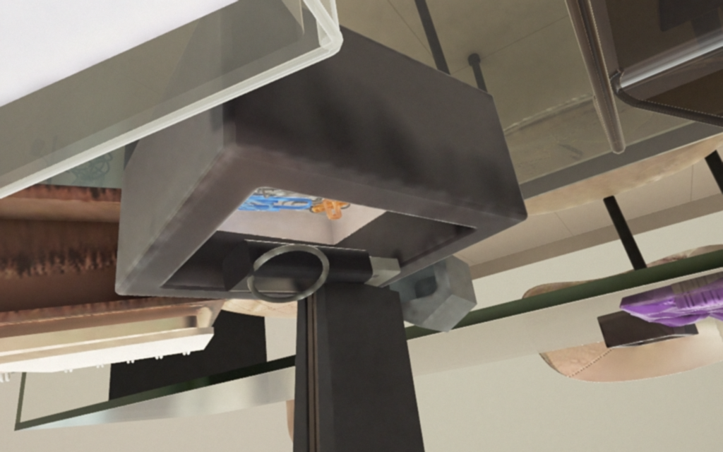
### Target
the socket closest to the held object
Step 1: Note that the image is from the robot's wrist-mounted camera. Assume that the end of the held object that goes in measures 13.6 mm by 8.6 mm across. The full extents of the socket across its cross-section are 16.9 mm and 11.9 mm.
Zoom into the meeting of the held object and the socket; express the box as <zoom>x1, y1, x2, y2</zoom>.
<zoom>190, 120, 490, 420</zoom>
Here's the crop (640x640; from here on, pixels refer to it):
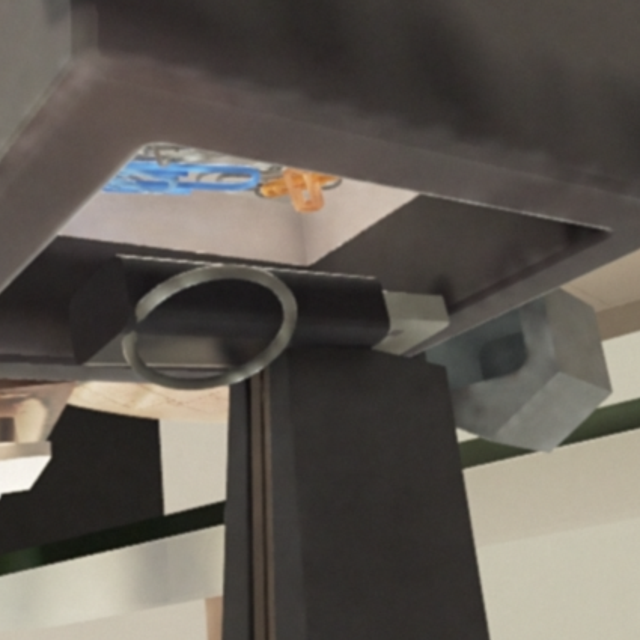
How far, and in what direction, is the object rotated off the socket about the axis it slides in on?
6 degrees counterclockwise
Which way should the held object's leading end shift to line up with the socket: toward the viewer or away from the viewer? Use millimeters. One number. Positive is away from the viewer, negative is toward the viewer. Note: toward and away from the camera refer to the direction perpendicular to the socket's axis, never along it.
2.7
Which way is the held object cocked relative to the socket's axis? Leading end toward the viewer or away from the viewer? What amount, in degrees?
Toward, 15 deg
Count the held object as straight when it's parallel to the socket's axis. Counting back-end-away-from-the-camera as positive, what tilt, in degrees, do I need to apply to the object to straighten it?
-15 degrees
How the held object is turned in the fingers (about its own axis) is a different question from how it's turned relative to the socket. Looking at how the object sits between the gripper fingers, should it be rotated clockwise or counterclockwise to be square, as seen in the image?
Clockwise
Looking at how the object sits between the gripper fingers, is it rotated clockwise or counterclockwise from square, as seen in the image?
Counterclockwise
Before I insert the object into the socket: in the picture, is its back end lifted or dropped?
Dropped
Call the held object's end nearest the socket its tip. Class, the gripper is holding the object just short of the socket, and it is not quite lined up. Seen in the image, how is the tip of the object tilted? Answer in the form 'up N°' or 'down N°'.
up 13°
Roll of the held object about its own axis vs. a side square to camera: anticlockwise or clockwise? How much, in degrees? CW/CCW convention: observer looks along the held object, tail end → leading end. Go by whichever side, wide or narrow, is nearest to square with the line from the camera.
Anticlockwise, 25 deg
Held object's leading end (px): (417, 326)
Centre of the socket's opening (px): (473, 345)
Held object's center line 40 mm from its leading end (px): (155, 313)
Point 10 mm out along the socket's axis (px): (443, 334)
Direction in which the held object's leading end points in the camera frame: [0.76, 0.10, 0.64]
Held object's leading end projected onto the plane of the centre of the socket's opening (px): (487, 352)
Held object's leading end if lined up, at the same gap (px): (402, 318)
